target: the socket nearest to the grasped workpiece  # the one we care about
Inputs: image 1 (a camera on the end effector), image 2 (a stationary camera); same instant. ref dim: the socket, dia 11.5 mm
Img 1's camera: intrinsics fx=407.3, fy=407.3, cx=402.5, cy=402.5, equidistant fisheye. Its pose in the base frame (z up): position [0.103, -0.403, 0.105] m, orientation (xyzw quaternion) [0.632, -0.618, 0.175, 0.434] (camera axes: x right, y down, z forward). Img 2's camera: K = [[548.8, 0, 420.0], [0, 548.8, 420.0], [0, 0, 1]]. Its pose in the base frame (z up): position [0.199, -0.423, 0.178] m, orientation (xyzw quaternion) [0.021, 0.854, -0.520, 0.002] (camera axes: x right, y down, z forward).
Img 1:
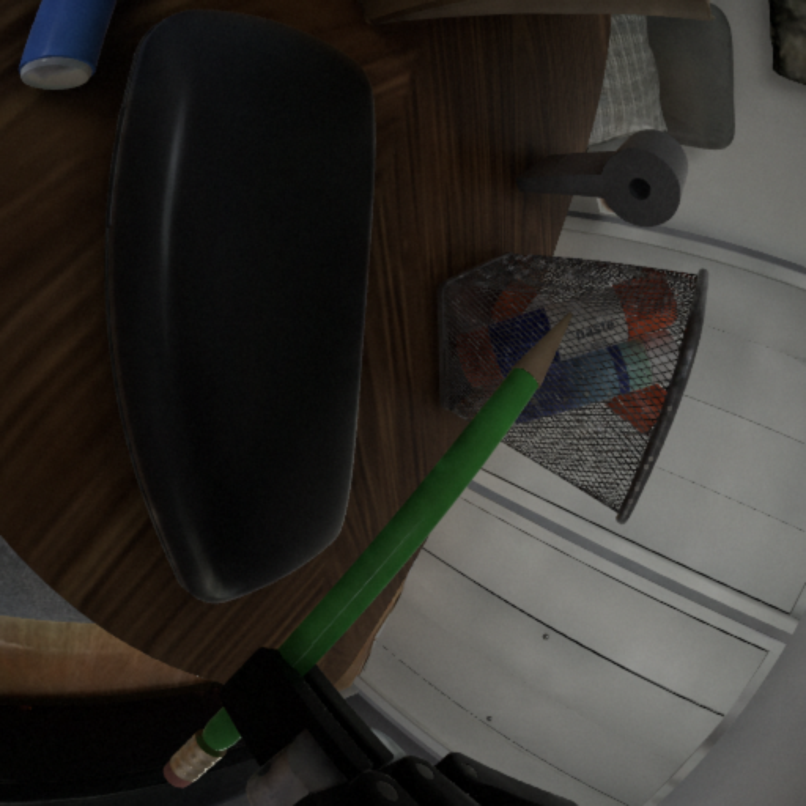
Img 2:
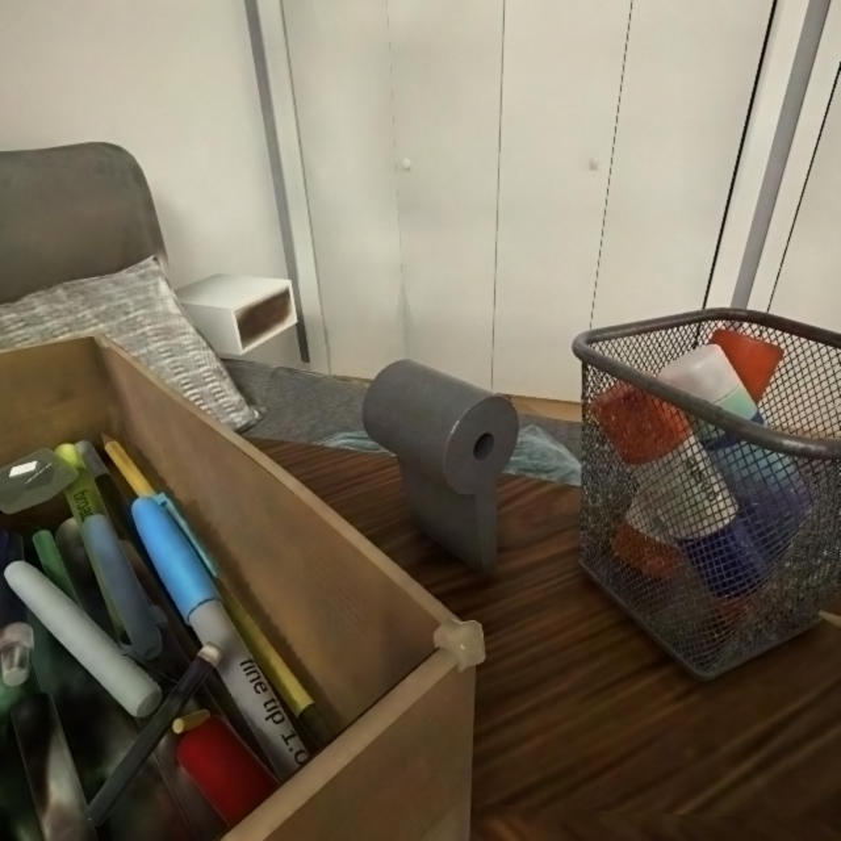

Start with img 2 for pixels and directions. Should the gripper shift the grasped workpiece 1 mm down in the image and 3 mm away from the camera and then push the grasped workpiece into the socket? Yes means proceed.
No. Tilt the grasped workpiece's back end 13 deg toward the camera, pivoting on its leading end. Then make that move, and push it straight in.
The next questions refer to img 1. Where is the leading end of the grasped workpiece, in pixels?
x=570, y=313
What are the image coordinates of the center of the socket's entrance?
x=639, y=189
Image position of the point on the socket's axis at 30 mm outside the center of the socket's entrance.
x=627, y=209
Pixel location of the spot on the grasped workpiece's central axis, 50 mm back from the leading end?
x=467, y=454
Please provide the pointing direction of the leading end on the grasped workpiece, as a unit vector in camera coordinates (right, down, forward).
[0.63, -0.75, 0.20]
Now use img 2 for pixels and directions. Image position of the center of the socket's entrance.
x=483, y=446
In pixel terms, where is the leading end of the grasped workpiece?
x=818, y=612
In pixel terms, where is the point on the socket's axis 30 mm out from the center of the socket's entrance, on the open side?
x=545, y=477
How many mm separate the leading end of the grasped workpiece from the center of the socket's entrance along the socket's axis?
114 mm
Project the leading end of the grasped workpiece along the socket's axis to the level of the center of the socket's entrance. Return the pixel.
x=481, y=441
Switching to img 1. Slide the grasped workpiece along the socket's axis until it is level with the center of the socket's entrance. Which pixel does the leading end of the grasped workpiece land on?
x=644, y=187
